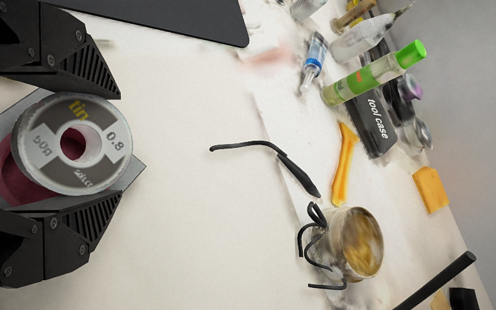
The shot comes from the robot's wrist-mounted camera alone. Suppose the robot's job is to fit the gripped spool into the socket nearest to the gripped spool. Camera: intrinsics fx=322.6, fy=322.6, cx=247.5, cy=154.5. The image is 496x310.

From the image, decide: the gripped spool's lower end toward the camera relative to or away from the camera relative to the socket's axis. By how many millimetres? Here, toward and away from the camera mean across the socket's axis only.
Away, 11 mm
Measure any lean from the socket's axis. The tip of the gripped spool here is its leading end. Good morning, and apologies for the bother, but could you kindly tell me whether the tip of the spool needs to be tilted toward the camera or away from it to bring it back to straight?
Toward
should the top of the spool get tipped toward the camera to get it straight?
no
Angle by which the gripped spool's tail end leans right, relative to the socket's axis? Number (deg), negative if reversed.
+12
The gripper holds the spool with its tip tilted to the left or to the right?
The tip is tilted to the left.
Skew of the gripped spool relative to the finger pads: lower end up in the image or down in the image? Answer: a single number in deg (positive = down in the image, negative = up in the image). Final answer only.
-2
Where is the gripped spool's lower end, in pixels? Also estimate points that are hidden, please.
[67, 144]
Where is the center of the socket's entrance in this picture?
[58, 167]
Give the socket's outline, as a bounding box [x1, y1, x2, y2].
[1, 125, 106, 212]
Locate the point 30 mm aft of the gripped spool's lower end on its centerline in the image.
[81, 144]
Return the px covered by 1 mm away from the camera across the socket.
1.5
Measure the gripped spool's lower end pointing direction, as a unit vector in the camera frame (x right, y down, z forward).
[-0.67, -0.04, 0.74]
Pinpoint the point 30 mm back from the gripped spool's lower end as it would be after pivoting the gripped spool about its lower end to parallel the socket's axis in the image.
[75, 126]
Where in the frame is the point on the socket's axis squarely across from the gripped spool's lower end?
[61, 160]
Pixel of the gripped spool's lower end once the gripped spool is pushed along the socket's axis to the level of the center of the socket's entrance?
[63, 152]
